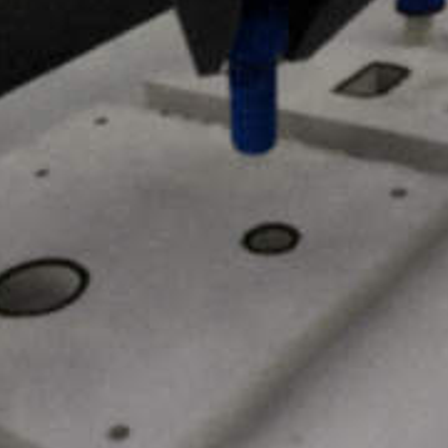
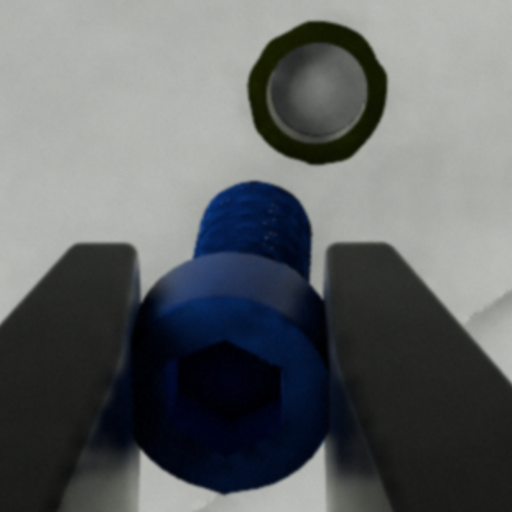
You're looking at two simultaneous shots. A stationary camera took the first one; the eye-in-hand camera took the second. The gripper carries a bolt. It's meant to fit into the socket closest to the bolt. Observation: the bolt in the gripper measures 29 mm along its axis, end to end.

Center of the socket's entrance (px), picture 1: (271, 238)
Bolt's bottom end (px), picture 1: (254, 141)
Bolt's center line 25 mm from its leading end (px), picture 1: (249, 18)
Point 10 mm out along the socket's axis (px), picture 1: (267, 196)
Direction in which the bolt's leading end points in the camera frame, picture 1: [0.08, 0.65, 0.75]
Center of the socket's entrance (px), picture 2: (317, 93)
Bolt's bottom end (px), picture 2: (256, 230)
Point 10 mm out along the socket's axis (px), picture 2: (315, 101)
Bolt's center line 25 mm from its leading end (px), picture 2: (230, 375)
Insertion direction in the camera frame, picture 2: [0.10, -0.10, 0.99]
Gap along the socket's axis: 26.5 mm
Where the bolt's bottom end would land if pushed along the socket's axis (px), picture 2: (271, 188)
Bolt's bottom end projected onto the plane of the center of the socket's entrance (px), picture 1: (264, 263)
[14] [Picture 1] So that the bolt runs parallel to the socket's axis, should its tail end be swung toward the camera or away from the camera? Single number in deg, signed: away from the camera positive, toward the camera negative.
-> 12
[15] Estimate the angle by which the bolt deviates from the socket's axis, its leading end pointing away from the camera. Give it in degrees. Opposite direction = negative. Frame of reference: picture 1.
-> 12
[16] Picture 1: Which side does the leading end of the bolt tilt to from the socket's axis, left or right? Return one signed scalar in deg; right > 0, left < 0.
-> -2
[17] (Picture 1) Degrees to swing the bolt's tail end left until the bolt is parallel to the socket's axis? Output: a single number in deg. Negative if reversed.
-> 2
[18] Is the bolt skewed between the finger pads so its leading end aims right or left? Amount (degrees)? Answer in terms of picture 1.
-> Right, 4°
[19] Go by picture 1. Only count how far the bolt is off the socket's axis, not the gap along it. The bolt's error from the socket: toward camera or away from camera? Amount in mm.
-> Toward camera, 9.2 mm.
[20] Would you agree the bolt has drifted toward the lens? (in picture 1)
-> Yes
